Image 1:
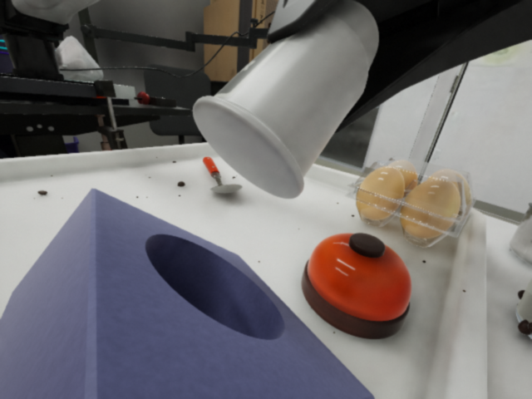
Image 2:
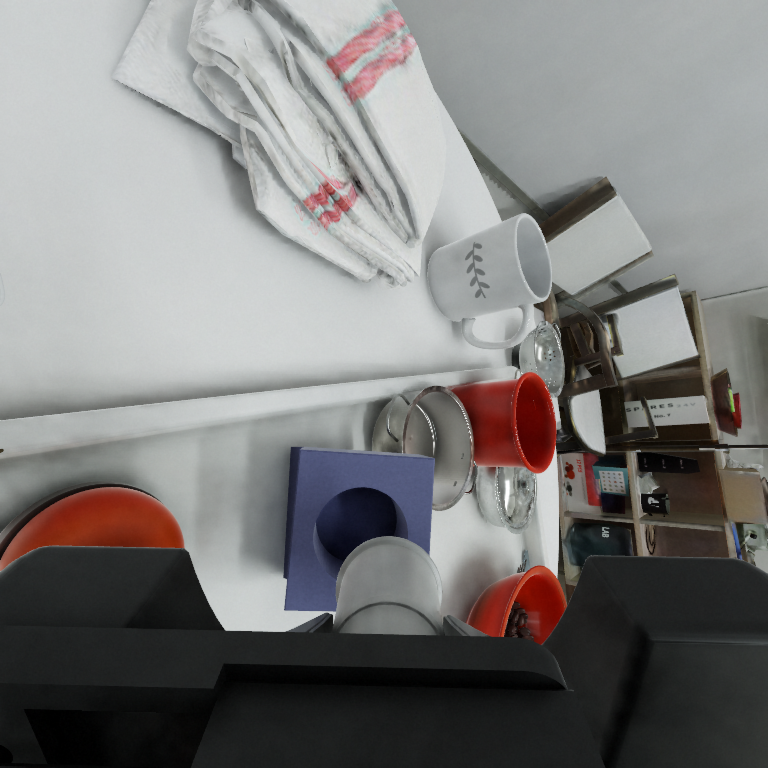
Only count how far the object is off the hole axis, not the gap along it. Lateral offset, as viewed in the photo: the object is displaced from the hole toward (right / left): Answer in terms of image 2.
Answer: Right

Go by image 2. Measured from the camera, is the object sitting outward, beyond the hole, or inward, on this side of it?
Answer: Outward

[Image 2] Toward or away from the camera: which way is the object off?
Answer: Away from the camera

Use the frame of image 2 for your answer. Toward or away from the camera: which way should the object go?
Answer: Toward the camera

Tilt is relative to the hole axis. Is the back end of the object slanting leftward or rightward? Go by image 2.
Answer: It slants leftward.

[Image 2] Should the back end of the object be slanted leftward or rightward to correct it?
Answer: It should be slanted rightward.
